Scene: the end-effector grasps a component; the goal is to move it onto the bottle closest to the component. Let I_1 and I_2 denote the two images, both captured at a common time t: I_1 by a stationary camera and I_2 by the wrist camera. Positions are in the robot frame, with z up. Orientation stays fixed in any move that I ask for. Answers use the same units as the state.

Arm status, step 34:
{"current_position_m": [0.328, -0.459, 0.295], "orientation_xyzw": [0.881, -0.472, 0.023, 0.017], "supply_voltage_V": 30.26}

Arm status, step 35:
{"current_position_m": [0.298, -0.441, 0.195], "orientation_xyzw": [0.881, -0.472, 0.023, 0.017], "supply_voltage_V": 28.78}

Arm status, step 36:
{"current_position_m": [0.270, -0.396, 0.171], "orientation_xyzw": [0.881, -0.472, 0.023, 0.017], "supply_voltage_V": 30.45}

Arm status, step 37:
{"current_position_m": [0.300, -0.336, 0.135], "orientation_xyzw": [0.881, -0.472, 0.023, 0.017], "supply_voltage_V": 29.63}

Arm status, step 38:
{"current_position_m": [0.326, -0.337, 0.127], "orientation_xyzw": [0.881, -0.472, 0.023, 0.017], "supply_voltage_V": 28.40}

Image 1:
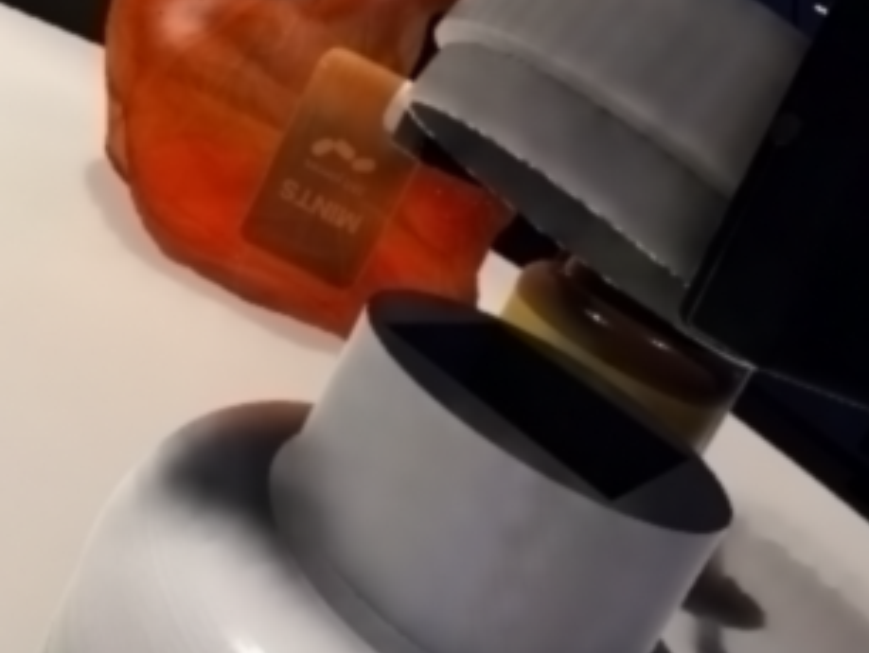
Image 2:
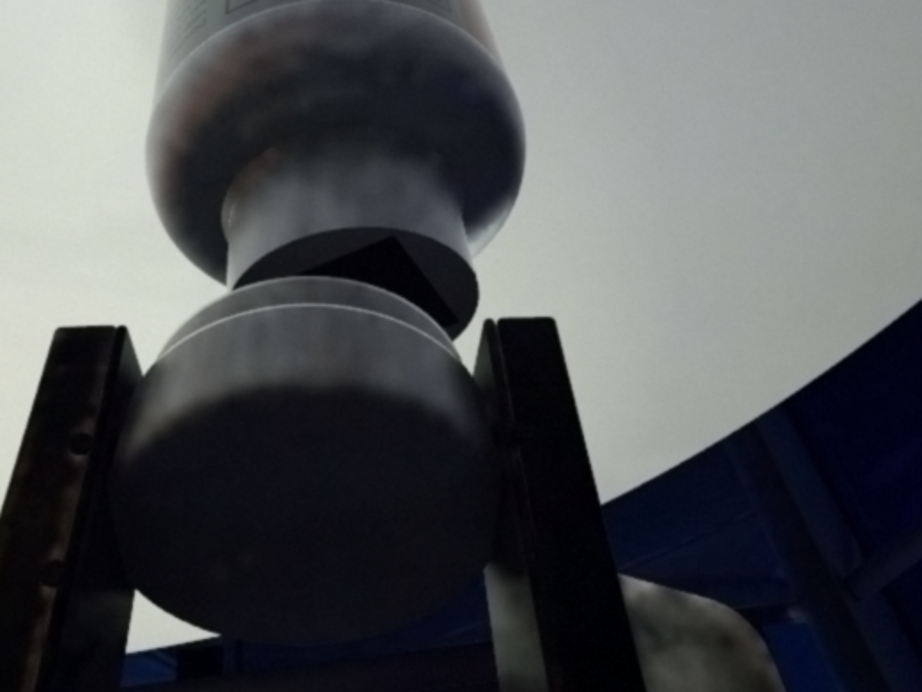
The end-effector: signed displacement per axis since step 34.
[-0.002, 0.122, -0.168]
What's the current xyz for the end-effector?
[0.326, -0.337, 0.127]
